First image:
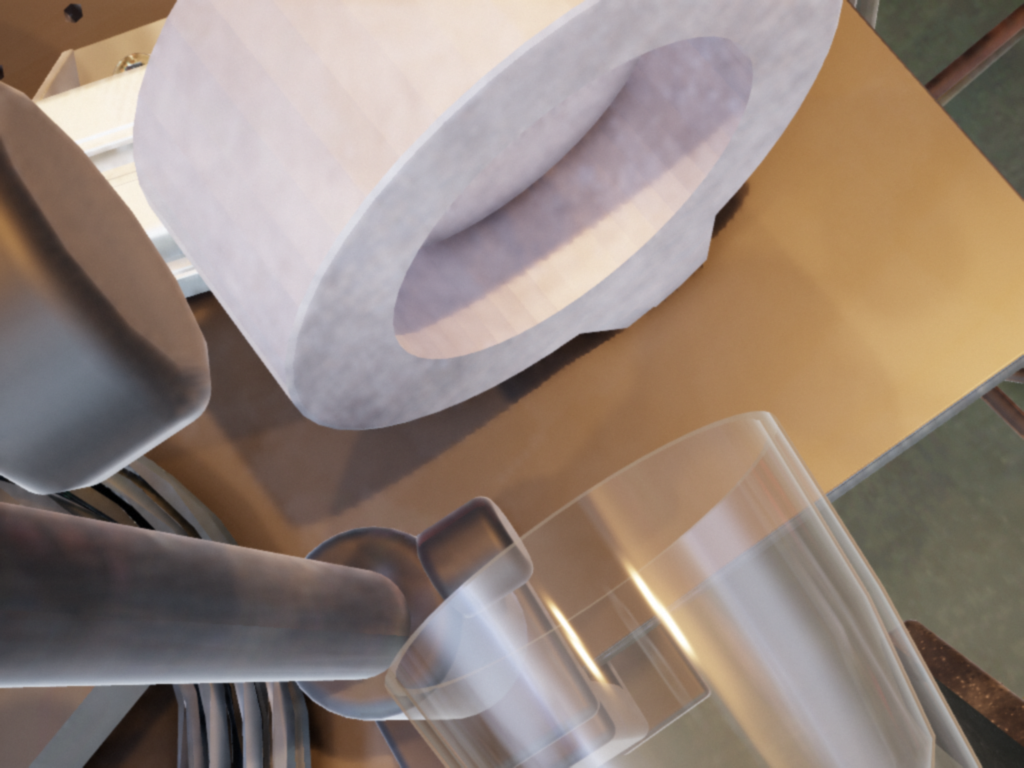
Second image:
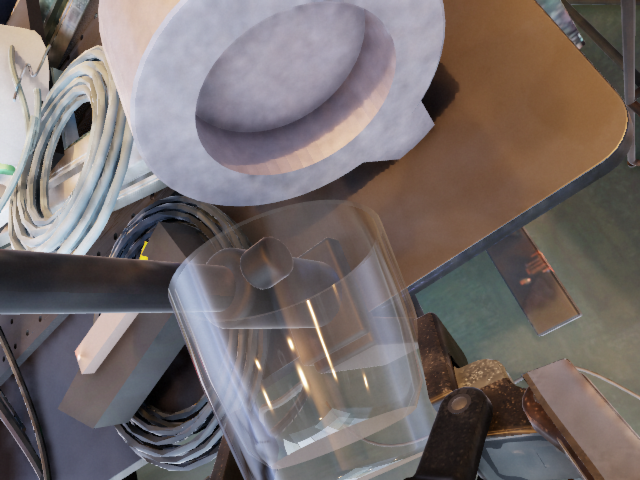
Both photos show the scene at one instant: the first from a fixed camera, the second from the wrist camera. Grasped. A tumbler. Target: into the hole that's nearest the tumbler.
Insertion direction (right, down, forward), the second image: [-0.41, -0.80, 0.45]
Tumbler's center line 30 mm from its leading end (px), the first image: (694, 713)
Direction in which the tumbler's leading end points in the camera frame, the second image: [-0.36, -0.82, 0.45]
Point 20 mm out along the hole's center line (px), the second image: (322, 140)
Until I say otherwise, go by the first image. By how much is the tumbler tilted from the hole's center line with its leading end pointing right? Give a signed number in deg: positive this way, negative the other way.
3
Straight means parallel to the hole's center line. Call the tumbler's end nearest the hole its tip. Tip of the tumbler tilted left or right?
Right
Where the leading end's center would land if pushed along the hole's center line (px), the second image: (233, 164)
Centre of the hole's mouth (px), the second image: (300, 101)
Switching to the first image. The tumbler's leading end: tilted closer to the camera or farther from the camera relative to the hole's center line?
Farther
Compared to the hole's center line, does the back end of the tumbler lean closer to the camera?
Yes
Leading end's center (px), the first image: (586, 559)
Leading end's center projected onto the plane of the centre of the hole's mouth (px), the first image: (412, 334)
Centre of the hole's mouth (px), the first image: (577, 209)
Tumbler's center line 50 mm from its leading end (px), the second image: (333, 408)
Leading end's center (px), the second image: (280, 268)
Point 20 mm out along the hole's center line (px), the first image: (648, 292)
